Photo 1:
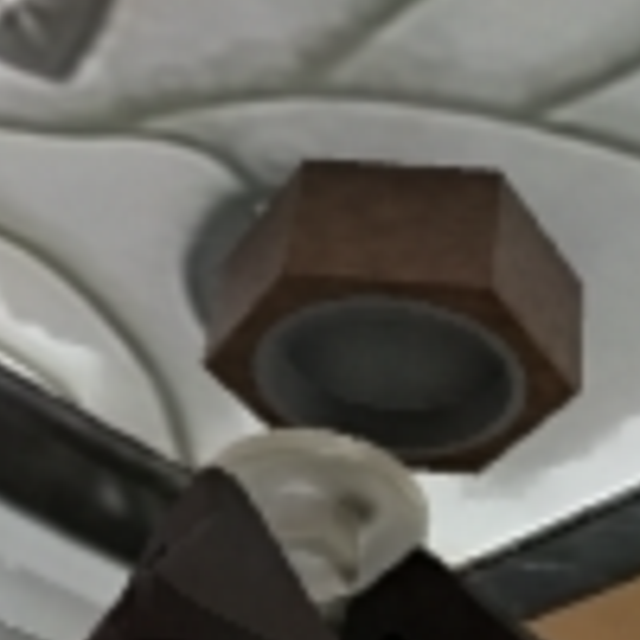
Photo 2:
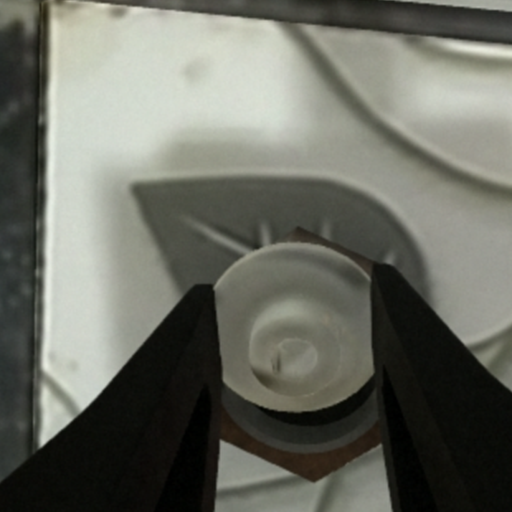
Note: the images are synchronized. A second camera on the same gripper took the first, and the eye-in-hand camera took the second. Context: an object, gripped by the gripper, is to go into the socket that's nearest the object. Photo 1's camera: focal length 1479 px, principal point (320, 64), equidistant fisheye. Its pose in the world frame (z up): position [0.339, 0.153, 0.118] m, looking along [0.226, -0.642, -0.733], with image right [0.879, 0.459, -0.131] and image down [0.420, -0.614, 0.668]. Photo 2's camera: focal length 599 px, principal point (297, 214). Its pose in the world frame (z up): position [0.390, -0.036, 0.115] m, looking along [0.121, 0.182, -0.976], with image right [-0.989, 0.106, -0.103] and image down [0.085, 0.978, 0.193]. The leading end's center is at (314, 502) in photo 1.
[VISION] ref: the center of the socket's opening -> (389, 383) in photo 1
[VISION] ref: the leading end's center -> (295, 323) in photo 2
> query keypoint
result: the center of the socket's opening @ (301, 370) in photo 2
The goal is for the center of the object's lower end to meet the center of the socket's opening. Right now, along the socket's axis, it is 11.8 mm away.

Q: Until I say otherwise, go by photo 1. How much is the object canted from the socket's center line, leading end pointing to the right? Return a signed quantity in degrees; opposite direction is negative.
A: 1.0
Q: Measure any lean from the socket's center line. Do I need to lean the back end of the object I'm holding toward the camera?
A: No.
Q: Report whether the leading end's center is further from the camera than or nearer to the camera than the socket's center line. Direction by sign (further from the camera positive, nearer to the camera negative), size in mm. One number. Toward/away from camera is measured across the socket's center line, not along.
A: 12.3
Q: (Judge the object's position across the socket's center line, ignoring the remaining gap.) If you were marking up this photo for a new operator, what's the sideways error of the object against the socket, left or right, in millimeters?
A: Left, 7.3 mm
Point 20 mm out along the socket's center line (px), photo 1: (371, 518)
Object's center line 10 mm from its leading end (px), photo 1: (303, 562)
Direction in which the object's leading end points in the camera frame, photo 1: [0.14, -0.54, 0.83]
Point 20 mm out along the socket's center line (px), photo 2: (289, 427)
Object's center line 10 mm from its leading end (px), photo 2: (294, 355)
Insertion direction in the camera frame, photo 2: [0.10, -0.19, 0.98]
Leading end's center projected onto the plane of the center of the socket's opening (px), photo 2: (301, 299)
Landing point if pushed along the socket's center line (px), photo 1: (326, 428)
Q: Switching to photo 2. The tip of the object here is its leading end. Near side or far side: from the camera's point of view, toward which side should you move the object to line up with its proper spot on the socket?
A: Far side
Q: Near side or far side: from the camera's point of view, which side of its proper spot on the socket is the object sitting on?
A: Near side
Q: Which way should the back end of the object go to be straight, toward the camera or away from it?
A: Toward the camera, by 6.1°.
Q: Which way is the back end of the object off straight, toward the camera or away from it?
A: Away from the camera, by 6.1°.
